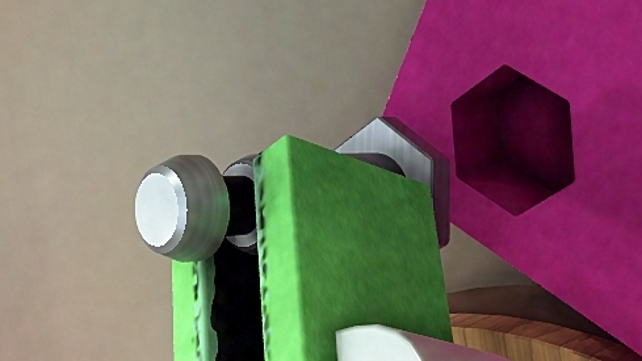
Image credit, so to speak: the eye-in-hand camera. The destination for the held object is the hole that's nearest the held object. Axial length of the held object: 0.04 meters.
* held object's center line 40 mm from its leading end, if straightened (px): (186, 270)
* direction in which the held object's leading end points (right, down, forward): [0.72, 0.03, 0.69]
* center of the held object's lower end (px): (400, 196)

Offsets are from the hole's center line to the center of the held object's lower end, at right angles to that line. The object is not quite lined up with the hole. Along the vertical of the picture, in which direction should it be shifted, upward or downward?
Upward

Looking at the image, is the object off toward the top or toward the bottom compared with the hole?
It's off toward the bottom of the image.

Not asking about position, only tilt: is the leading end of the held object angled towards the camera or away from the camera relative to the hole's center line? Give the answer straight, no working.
towards

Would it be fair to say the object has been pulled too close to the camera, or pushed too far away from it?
pushed

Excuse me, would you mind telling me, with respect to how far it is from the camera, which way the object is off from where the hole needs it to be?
Too far from the camera
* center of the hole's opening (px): (510, 141)
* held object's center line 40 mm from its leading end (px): (158, 209)
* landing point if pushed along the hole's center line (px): (488, 166)

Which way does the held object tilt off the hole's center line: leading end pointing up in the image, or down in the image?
down
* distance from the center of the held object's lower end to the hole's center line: 6 mm
